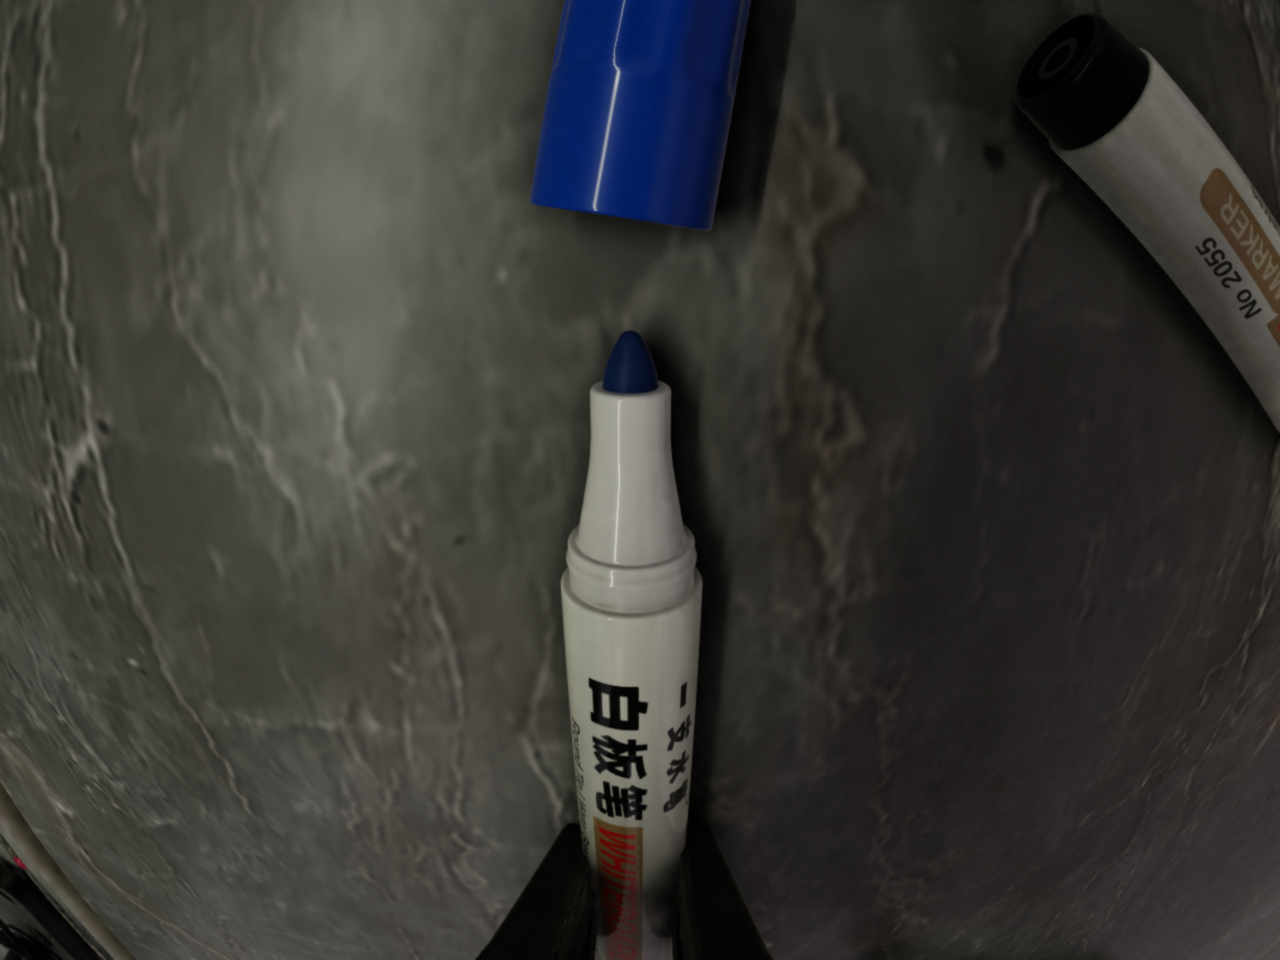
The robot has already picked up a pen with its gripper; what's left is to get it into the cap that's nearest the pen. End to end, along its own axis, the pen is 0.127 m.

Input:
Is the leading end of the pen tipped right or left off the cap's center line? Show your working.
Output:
Leading end at [630, 330]
50 mm back along its center line: [633, 763]
If it were straight, that would be at [566, 754]
The difference has a component of 66.5 px right
At about 8.39 px/mm, that's 66.5 / 8.39 = 7.9 mm
Its rear end leans asin(7.9 / 50) = 9° that way, so its leading end points left
=> Left
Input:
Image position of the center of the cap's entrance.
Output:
[620, 215]
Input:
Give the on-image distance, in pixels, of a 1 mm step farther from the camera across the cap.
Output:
0.4
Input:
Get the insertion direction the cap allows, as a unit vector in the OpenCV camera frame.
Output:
[0.16, -0.90, -0.40]
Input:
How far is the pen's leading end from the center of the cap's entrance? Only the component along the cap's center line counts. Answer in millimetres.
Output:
9.3 mm
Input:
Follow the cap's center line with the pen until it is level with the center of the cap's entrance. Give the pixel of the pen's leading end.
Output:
[648, 219]
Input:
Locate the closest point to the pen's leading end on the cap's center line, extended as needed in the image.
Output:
[602, 331]
